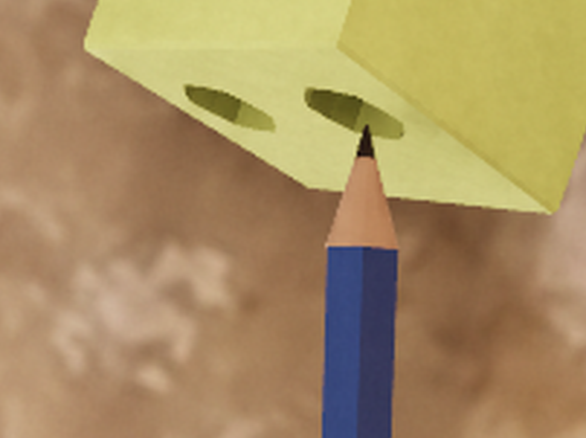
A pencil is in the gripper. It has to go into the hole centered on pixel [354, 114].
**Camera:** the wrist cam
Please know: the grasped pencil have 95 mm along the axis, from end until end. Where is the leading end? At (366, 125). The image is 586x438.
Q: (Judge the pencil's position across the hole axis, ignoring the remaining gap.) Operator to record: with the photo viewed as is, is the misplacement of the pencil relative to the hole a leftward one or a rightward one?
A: Rightward
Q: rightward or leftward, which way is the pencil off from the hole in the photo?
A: rightward
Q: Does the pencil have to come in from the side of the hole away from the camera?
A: No
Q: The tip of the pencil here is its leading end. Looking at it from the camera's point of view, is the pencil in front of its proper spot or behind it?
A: front
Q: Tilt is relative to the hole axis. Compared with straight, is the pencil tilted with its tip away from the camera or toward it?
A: It's tilted with its tip toward the camera.
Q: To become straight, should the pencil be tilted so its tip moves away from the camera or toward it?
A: It should be tilted so its tip moves away from the camera.
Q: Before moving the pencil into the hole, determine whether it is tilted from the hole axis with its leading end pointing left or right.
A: Left
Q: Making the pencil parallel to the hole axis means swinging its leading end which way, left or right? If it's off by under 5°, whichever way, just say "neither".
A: Right
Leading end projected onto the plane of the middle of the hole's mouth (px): (376, 97)
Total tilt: 18°
